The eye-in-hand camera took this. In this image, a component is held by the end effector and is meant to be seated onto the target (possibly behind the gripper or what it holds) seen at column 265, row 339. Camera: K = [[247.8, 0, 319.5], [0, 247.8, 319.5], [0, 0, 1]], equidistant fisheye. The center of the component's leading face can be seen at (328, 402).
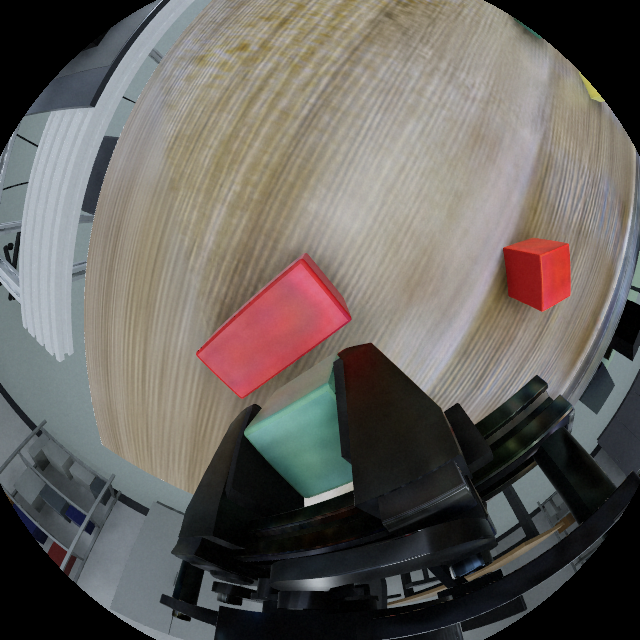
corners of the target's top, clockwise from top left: (193, 355), (302, 257), (353, 320), (241, 401)
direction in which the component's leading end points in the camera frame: [0.14, -0.13, 0.98]
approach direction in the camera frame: [-0.01, -0.34, 0.94]
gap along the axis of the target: 13.0 mm
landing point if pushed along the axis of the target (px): (327, 382)
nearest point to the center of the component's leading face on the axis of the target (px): (258, 355)

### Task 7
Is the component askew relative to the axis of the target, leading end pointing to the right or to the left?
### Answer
right

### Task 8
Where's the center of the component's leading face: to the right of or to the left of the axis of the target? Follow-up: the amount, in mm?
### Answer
right, 26.2 mm

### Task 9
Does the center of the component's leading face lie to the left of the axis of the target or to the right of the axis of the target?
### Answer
right

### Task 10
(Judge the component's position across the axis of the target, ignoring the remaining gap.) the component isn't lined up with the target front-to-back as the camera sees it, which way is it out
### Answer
back, away from the camera

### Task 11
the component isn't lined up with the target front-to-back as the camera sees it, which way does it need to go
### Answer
forward, toward the camera

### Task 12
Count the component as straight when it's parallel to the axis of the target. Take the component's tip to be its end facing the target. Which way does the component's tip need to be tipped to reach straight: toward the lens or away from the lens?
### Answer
Toward the lens, by 10.8°.

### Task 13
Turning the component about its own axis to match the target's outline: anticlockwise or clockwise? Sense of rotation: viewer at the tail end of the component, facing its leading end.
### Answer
anticlockwise

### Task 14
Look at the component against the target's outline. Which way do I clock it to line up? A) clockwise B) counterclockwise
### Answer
B
